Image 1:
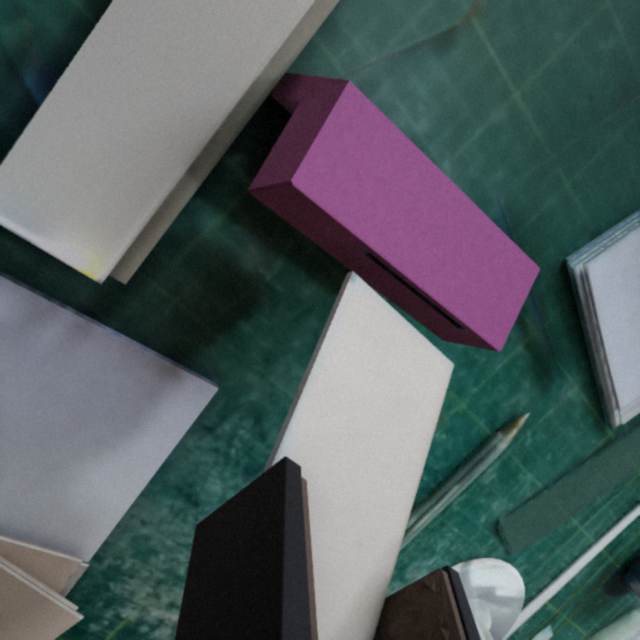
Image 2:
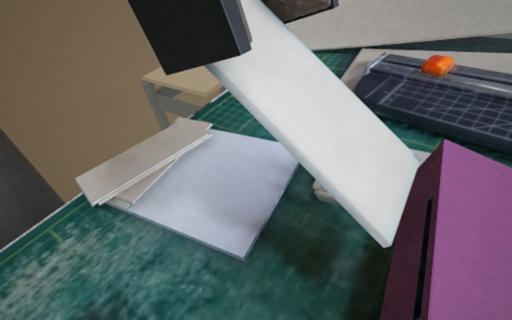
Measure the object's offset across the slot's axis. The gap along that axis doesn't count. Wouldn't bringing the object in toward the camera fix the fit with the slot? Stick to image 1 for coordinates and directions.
No
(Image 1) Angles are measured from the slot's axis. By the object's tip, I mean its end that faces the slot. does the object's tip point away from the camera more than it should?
yes
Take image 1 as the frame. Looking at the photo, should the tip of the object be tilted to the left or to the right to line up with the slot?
To the right.
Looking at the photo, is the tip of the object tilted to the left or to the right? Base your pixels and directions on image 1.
To the left.
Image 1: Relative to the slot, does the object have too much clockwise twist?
No.
